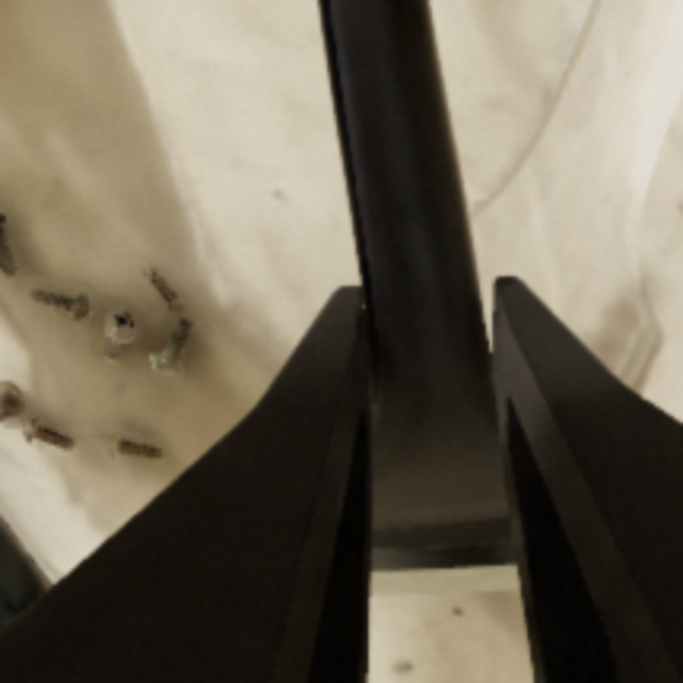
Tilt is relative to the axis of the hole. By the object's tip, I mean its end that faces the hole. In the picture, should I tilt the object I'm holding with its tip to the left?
Yes
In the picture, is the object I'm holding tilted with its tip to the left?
No
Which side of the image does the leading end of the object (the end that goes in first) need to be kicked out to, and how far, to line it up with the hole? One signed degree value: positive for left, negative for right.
4°
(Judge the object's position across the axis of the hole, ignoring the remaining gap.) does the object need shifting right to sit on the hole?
yes
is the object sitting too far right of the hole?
no
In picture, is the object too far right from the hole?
No
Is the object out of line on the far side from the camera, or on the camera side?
On the camera side, 3 mm.
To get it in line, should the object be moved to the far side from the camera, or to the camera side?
To the far side from the camera, 3 mm.
